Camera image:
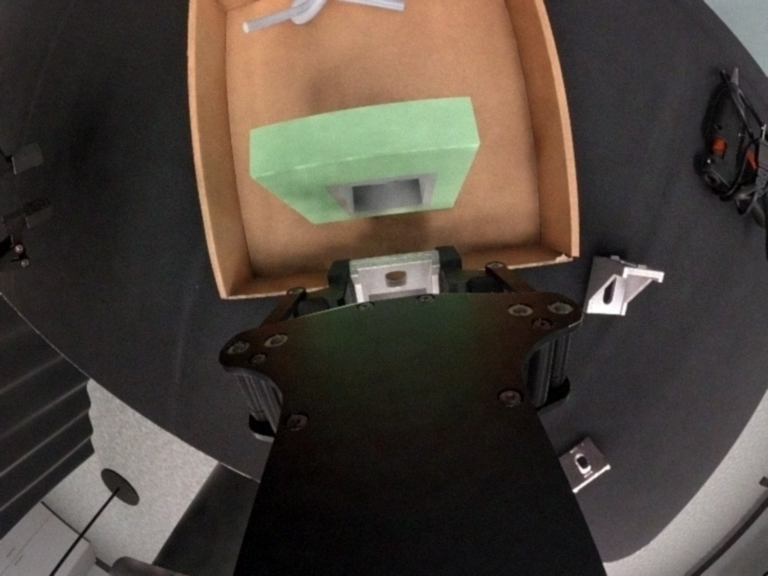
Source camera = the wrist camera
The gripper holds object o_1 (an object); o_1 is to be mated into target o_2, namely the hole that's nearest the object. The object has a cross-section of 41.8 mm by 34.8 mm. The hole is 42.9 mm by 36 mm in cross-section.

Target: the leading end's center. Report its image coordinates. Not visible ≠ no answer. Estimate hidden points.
(394, 268)

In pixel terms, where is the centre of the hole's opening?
(385, 197)

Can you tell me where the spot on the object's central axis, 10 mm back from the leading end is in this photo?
(397, 290)

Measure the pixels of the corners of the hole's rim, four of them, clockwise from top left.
(337, 188), (426, 177), (423, 204), (354, 213)

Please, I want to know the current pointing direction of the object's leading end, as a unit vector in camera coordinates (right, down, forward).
[-0.11, -0.95, 0.30]

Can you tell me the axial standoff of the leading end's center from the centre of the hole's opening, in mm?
33

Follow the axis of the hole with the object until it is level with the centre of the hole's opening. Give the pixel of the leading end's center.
(386, 197)

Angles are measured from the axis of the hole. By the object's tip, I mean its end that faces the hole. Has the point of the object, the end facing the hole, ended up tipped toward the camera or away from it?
Away from it

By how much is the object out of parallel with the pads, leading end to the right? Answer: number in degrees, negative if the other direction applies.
0

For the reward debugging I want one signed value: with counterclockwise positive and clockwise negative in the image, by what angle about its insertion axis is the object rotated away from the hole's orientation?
-2°

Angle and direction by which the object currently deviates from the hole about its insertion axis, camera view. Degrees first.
2° clockwise

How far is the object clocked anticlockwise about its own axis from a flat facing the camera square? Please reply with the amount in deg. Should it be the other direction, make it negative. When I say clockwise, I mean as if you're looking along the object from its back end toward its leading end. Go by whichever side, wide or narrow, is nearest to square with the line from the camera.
0
